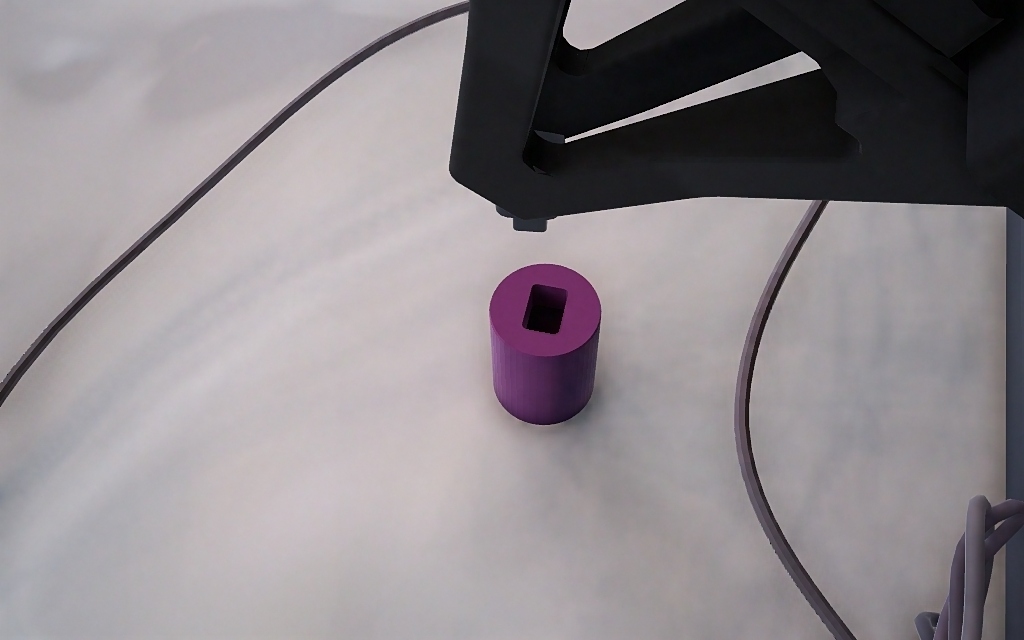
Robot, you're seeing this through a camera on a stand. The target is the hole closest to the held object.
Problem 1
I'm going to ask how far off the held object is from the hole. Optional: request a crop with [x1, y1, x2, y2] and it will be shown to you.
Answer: [340, 150, 600, 410]
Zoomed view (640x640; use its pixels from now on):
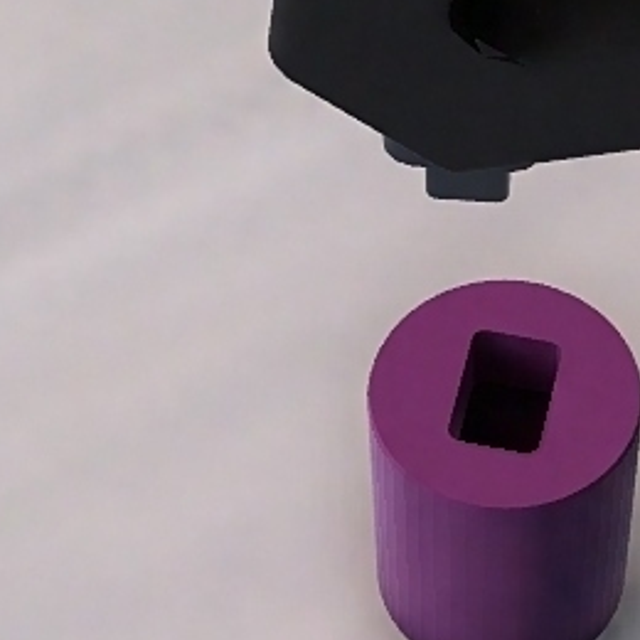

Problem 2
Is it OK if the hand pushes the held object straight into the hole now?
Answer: No. Roll the held object 7° clockwise, as seen from its top. Shift the held object 2.5 mm to the right and 3.4 mm nearer to the camera. Then guide it straight in.

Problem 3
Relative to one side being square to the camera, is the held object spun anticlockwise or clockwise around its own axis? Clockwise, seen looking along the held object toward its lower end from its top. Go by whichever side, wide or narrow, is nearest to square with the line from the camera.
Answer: clockwise
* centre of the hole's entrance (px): (505, 390)
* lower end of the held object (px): (472, 149)
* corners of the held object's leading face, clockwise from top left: (437, 96), (519, 101), (508, 203), (424, 198)
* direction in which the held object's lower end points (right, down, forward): [0.02, 0.55, 0.84]
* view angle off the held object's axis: 39°
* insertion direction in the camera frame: [0.01, 0.53, 0.85]
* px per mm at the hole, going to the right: 13.7
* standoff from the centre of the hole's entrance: 24.0 mm
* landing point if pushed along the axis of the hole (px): (471, 351)
